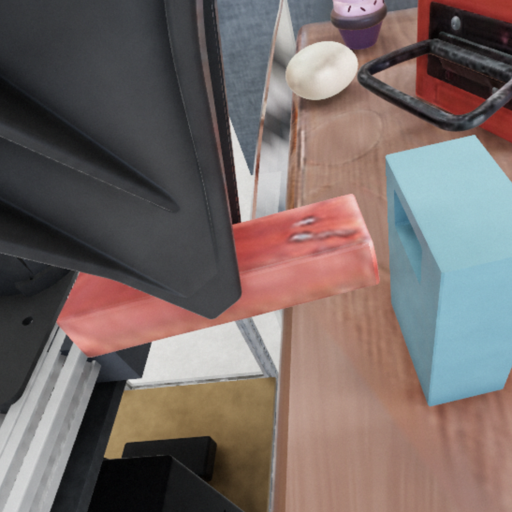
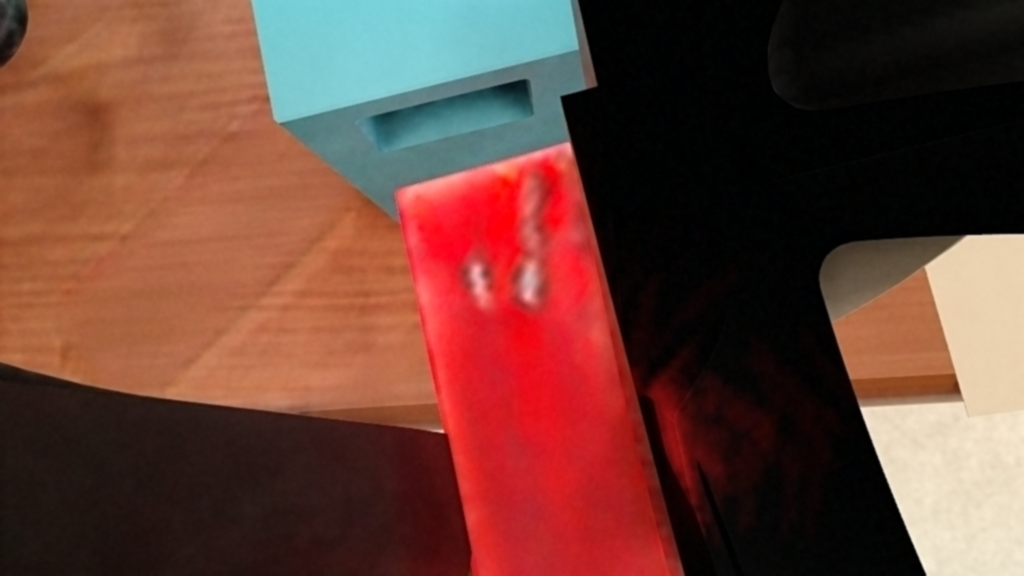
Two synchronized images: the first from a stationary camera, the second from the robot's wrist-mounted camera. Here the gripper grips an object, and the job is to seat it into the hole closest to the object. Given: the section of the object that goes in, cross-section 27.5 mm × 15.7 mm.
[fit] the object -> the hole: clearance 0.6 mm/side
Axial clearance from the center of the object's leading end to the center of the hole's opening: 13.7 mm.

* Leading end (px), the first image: [367, 236]
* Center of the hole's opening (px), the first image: [406, 236]
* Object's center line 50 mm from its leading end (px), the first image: [203, 278]
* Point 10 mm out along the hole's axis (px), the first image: [376, 243]
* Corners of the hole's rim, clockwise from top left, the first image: [393, 187], [422, 248], [420, 286], [394, 226]
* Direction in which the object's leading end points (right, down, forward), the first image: [0.97, -0.25, -0.02]
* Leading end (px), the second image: [492, 172]
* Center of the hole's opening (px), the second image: [449, 118]
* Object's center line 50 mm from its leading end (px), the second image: [564, 499]
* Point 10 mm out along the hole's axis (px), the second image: [462, 174]
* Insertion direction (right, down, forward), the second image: [-0.22, -0.97, 0.11]
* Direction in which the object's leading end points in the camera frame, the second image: [-0.21, -0.97, 0.07]
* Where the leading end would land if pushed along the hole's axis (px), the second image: [473, 89]
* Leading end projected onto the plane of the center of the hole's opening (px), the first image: [412, 226]
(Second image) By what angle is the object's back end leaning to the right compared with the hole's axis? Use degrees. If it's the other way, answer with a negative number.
-0.3
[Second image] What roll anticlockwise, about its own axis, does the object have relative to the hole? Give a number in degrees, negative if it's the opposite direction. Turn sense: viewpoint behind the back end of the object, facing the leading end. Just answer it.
9.2
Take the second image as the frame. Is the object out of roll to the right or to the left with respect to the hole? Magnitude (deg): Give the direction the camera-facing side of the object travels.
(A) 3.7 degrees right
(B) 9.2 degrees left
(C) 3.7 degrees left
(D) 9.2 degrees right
B
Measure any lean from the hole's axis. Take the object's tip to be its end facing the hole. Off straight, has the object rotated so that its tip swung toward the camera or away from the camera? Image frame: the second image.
Toward the camera
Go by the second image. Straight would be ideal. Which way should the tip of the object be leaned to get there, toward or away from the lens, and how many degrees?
Away from the lens, 2.4°
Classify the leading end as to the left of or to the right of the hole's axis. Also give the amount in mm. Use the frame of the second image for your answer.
Right, 5 mm
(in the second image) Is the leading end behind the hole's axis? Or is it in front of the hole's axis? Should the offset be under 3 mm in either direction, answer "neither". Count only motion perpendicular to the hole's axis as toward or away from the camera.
In front
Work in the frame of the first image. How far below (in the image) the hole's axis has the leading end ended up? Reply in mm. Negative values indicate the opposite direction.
-3
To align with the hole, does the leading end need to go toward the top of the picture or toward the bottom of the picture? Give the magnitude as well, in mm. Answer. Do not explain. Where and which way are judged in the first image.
Down, 3 mm
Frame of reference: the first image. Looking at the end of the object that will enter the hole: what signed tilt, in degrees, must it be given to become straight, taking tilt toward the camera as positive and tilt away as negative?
-2.0°
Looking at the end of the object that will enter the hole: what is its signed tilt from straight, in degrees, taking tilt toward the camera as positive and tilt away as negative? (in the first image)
2.0°
